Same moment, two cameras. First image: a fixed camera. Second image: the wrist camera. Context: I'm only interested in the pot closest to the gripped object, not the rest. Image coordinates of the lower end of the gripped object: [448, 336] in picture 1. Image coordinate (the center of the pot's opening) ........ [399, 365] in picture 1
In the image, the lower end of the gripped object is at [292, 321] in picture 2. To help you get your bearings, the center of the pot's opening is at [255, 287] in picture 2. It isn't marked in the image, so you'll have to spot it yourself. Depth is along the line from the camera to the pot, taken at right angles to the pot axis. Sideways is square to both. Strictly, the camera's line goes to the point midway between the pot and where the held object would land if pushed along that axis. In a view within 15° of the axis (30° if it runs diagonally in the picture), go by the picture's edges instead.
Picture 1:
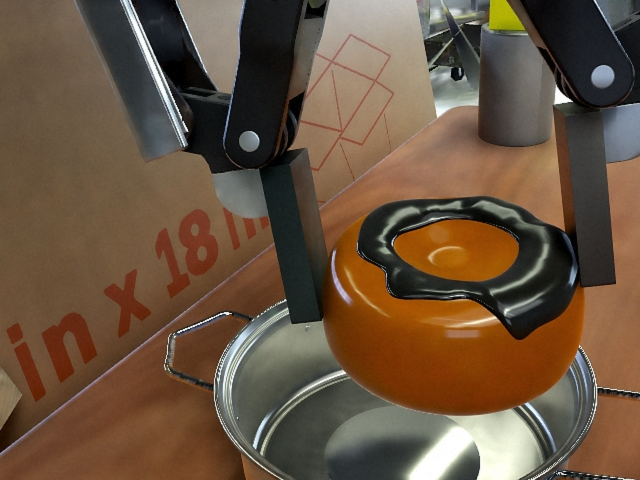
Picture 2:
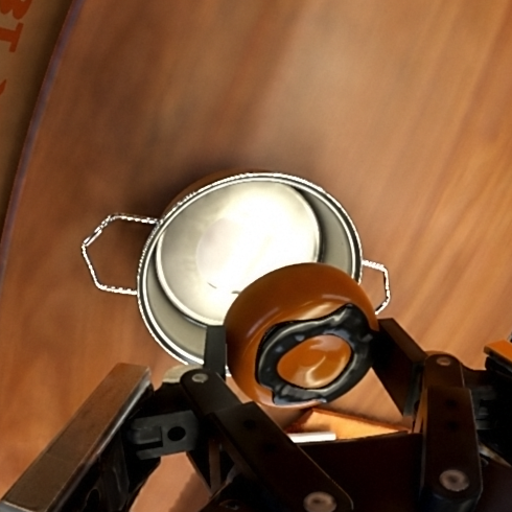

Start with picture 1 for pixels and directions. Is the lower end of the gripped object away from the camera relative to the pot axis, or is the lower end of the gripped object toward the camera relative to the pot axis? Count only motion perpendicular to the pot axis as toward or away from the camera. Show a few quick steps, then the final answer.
Picture 1: leading end at [448, 336], pot at [399, 365]
Picture 2: leading end at [292, 321], pot at [255, 287]
Let g be the gap along the axis, d the offset away from picture 1's camera, and s the offset to the right in picture 1
s ≈ 12.2 mm
In picture 1 it looks 7.2 mm out along the axis: 0.8 g + 0.6 d - 0.02 s = 7.2
In picture 2 it looks 18.9 mm out along the axis: 0.54 g - 0.79 d + 0.3 s = 18.9
Solving: g = 15.7 mm, d = -8.5 mm
So: toward
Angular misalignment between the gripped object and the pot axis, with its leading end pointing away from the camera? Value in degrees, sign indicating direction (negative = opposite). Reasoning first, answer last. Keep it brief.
If it were straight, the gripped object would be seen about 56° from end-on
It's seen about 52° from end-on
Its tail end leans 56 - 52 = 4° toward the camera, so its leading end points away from the camera
So: +4
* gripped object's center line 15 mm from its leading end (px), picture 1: [450, 285]
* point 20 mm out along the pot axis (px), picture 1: [399, 301]
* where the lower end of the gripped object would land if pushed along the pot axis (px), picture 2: [281, 301]
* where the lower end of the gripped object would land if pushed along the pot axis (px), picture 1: [447, 387]
